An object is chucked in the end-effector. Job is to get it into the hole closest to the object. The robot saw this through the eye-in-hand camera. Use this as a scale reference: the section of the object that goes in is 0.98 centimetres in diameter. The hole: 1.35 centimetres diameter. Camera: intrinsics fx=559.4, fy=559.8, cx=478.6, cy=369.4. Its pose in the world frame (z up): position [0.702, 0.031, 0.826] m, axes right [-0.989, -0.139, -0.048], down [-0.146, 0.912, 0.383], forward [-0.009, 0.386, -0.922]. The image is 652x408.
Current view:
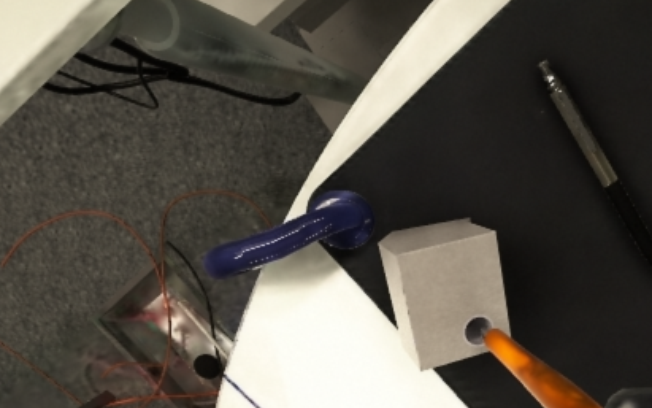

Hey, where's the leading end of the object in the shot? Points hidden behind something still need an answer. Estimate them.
(483, 329)
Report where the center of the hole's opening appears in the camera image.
(478, 331)
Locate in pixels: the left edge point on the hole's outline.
(464, 332)
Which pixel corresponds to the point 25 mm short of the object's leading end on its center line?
(500, 344)
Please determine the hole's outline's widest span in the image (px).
29
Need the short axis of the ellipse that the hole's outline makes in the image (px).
26
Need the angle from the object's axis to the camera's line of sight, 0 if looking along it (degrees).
22
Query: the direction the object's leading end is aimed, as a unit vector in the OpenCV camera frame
[-0.28, -0.31, 0.91]
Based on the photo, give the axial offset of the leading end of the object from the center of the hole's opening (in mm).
3.0
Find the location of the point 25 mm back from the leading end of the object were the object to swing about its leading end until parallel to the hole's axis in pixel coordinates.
(504, 345)
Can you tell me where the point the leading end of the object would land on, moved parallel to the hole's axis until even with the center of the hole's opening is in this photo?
(480, 327)
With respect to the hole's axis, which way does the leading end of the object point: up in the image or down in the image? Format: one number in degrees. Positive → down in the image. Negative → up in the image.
+2
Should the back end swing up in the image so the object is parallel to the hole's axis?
no
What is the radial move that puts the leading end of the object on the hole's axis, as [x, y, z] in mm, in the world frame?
[0.8, 1.7, 0.5]
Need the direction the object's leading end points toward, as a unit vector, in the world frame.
[0.31, 0.10, -0.94]
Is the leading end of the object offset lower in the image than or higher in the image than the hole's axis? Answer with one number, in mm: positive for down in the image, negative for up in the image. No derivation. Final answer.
-1.6
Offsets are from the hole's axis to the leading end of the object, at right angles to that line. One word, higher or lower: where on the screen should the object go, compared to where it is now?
lower
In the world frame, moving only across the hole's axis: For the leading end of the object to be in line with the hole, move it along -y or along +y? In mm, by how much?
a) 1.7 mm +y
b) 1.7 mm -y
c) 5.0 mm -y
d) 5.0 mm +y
a
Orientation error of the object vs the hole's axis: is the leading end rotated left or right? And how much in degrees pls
4° right
